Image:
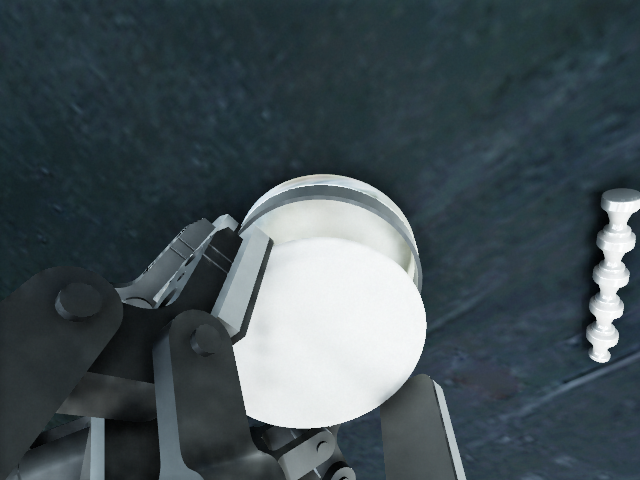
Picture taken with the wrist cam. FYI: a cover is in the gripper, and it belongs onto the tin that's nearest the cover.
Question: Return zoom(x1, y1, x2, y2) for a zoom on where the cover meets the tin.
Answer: zoom(100, 100, 450, 450)
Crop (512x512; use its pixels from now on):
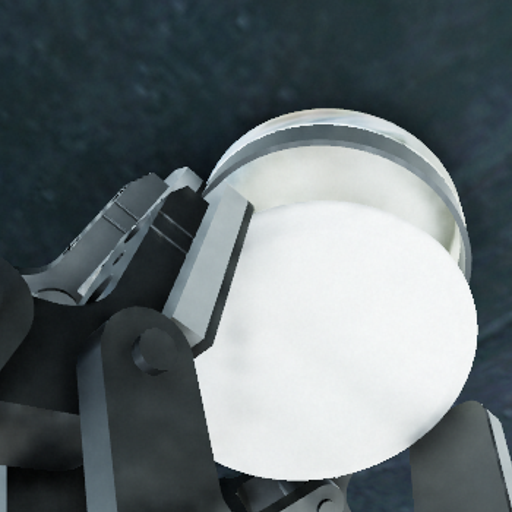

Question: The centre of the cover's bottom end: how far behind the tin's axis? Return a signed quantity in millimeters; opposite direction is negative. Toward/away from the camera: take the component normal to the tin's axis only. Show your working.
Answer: Leading end at (315, 351), tin at (325, 271)
Gap along the axis ≈ 22.4 mm
Pushed straight on, it lands at (323, 287)
Its miss has a component of 15.9 px away from the viewer
Scale that way ≈ 3.04 px/mm
Offset = 15.9 / 3.04 = 5.2 mm
So: +5.2

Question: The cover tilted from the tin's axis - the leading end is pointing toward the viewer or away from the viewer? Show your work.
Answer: Leading end at (315, 351)
10 mm back along its center line: (321, 381)
If it were straight, that would be at (311, 386)
The difference has a component of 5.4 px toward the viewer
At about 3.29 px/mm, that's 5.4 / 3.29 = 1.6 mm
Its back end leans asin(1.6 / 10) = 9° that way, so its leading end points away from the viewer
So: away

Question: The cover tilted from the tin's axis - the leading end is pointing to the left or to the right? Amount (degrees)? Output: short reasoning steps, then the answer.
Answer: Leading end at (315, 351)
10 mm back along its center line: (321, 381)
If it were straight, that would be at (311, 386)
The difference has a component of 8.6 px to the right
At about 4.81 px/mm, that's 8.6 / 4.81 = 1.8 mm
Its back end leans asin(1.8 / 10) = 10° that way, so its leading end points to the left
So: left, 10°

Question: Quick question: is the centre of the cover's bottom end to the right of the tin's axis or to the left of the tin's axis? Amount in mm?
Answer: left, 0.2 mm
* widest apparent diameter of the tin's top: 286 px
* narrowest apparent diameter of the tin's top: 230 px
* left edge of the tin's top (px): (183, 254)
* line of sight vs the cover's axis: 38°
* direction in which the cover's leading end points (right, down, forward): [-0.12, -0.37, 0.92]
